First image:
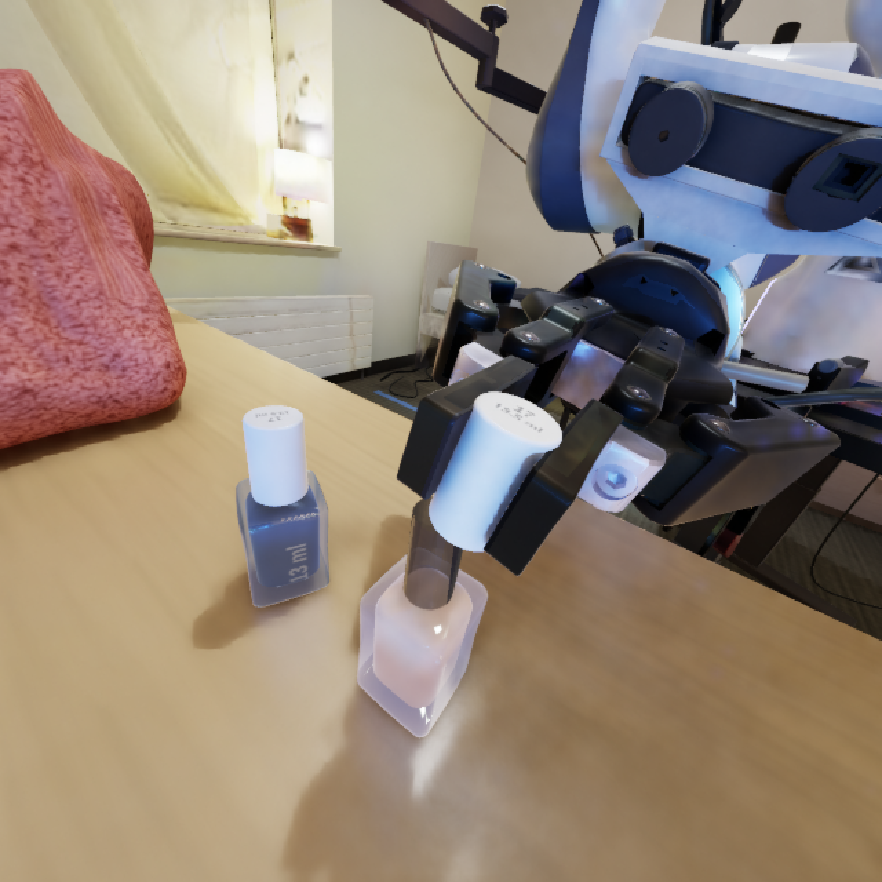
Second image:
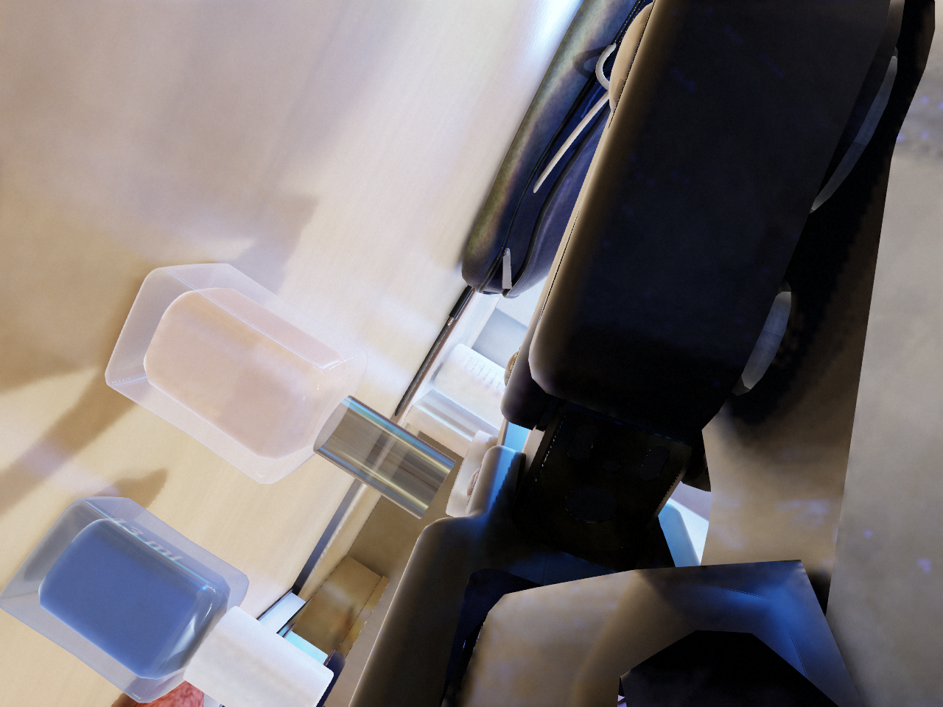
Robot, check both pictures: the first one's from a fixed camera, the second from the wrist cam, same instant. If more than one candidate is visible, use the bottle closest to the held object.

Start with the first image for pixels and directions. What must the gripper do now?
Tilt the held object's back end 10.9 degrees to the left and 3.8 degrees away from the viewer, pivoting on its leading end. Shift the held object 5.6 mm to the left and 2.4 mm away from the viewer. Then push it straight on.
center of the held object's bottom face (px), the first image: (466, 518)
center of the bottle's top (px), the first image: (441, 513)
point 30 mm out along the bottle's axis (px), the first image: (463, 390)
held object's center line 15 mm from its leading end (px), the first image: (492, 467)
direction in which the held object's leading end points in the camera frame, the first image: [-0.31, 0.78, 0.54]
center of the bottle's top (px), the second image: (438, 490)
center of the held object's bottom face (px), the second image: (462, 471)
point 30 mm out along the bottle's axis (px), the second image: (569, 573)
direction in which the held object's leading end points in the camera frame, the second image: [-0.93, -0.35, 0.13]
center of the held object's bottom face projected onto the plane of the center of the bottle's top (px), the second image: (453, 465)
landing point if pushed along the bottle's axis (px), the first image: (464, 525)
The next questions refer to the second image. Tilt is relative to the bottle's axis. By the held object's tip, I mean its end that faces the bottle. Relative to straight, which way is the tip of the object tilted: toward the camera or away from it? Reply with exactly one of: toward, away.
away
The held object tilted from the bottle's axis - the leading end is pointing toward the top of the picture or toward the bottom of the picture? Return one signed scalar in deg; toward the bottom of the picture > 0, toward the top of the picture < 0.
10.0
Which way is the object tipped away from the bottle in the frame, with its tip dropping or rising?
dropping
